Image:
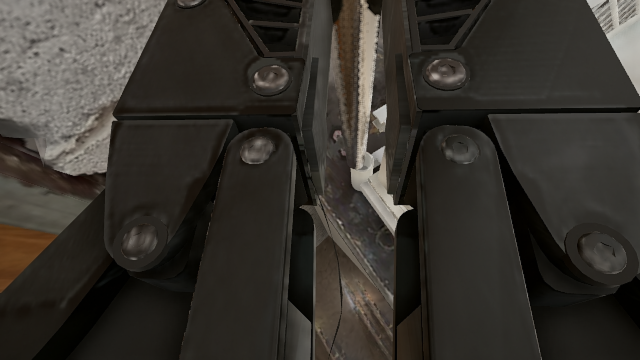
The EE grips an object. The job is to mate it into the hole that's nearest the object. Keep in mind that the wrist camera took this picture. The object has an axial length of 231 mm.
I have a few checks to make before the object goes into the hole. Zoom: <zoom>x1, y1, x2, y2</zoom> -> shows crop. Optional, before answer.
<zoom>310, 110, 410, 210</zoom>
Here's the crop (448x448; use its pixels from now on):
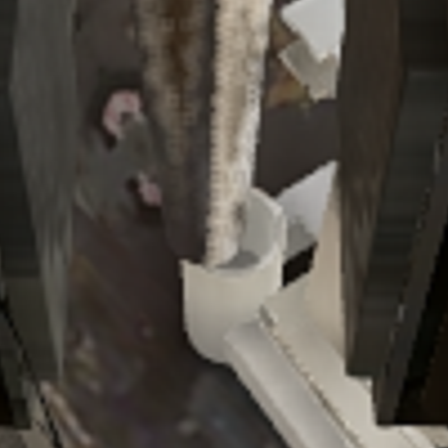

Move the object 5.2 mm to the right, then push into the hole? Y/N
No. Tilt the object's tail end 11° further from the camera, pivoting on its lower end. Then make that move, and slide it straight in.
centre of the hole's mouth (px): (232, 230)
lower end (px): (205, 226)
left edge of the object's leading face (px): (165, 227)
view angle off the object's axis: 12°
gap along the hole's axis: 1.9 mm
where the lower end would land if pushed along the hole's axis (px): (205, 230)
